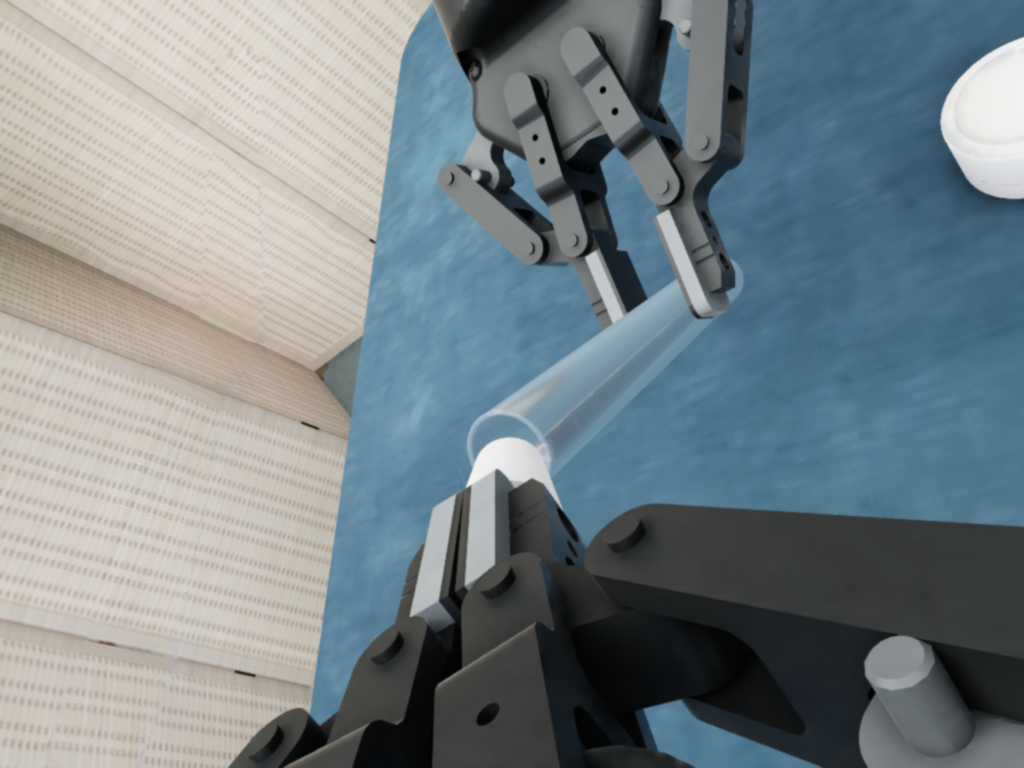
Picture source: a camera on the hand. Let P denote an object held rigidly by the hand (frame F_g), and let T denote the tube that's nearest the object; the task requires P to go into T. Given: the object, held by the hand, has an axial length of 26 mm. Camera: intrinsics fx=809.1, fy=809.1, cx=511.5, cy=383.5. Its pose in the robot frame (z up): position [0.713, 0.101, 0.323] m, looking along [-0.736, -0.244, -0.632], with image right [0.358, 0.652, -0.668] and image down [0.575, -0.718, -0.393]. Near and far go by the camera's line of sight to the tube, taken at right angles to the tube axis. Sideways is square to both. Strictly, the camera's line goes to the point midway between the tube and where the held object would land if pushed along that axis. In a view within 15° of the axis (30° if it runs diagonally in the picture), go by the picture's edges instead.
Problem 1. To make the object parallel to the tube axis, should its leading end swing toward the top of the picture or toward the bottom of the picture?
Down
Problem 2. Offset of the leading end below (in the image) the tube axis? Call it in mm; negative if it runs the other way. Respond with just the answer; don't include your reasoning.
2.6
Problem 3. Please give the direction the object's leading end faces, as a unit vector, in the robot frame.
[-0.89, 0.01, -0.45]
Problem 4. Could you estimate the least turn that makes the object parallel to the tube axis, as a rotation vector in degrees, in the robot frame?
[8, -21, -16]
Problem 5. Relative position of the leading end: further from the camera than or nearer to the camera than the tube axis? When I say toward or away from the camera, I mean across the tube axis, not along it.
Nearer
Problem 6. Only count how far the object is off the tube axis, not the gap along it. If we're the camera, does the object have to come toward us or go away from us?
away from us
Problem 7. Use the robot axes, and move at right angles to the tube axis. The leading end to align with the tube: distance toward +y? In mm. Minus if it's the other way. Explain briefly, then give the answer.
Move toward the bottom of the picture ≈ -2.6 mm, along [0.72, -0.12, -0.68]
Move further from the camera ≈ 2.5 mm, along [-0.30, -0.94, -0.15]
y: -2.6 × -0.12 + 2.5 × -0.94 = -2.0 mm
=> -2.0
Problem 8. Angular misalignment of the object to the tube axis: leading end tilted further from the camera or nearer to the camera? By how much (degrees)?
20 deg further
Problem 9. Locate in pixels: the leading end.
[509, 468]
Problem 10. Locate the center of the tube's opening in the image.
[507, 455]
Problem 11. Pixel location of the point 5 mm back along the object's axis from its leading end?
[509, 479]
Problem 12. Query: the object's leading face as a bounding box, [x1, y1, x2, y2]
[474, 436, 545, 500]
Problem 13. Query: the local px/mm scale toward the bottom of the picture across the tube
4.5
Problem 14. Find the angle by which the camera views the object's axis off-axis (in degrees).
26
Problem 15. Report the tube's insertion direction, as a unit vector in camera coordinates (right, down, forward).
[0.46, -0.30, 0.84]
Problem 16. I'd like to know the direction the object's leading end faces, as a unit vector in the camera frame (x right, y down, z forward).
[-0.01, -0.34, 0.94]
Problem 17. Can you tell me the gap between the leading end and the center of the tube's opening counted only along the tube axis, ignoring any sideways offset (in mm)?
5.8
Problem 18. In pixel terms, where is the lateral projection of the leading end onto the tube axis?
[494, 465]
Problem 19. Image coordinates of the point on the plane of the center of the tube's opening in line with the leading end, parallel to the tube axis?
[521, 458]
